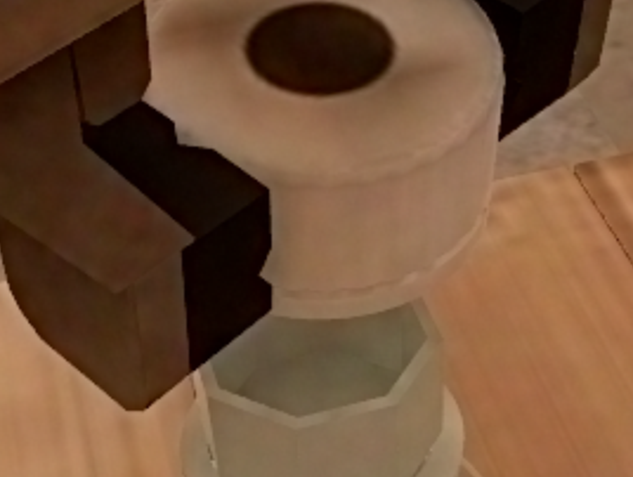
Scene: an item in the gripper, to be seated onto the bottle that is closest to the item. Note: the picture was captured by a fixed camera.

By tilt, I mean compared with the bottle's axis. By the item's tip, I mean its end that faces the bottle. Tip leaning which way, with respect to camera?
Away from the camera.

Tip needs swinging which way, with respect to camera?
Toward the camera.

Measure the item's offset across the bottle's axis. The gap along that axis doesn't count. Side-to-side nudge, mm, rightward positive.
-2 mm

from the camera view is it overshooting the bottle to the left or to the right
to the right

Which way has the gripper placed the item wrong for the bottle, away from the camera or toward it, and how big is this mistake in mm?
Away from the camera, 1 mm.

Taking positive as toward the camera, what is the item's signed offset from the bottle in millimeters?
-1 mm

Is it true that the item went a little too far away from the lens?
Yes

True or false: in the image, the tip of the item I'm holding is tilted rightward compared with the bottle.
False
